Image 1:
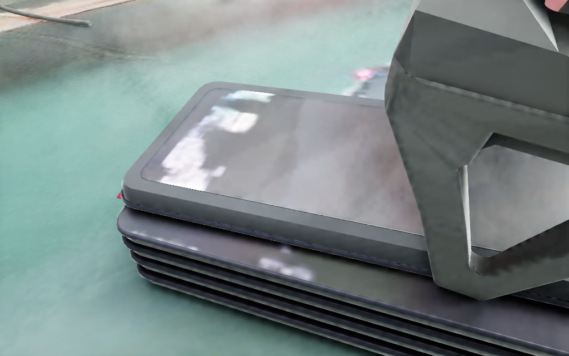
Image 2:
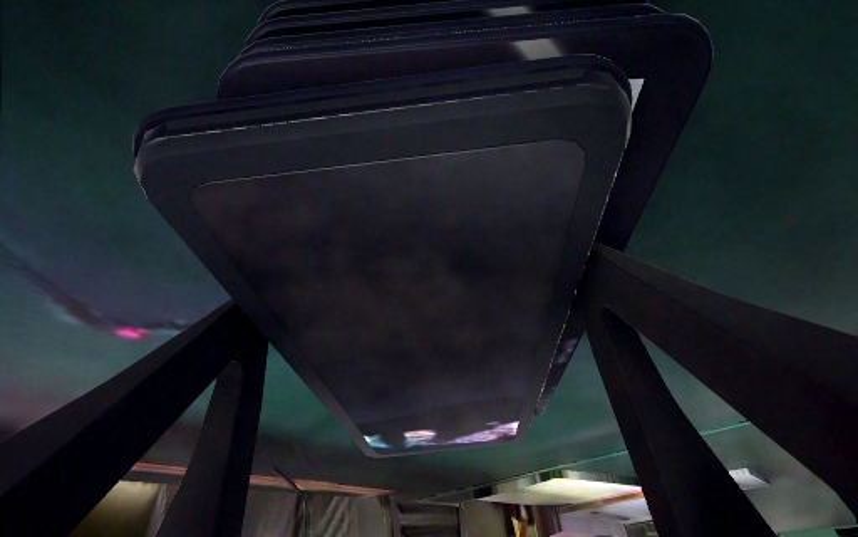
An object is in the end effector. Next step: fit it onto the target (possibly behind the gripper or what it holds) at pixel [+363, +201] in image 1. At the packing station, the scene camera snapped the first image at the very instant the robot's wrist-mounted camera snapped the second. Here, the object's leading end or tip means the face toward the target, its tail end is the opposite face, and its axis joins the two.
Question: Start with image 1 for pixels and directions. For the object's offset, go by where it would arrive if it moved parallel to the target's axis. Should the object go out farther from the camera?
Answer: No
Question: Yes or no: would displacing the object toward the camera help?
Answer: Yes
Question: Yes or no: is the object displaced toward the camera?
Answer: No
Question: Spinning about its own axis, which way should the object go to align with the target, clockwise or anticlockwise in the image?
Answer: It should go clockwise.
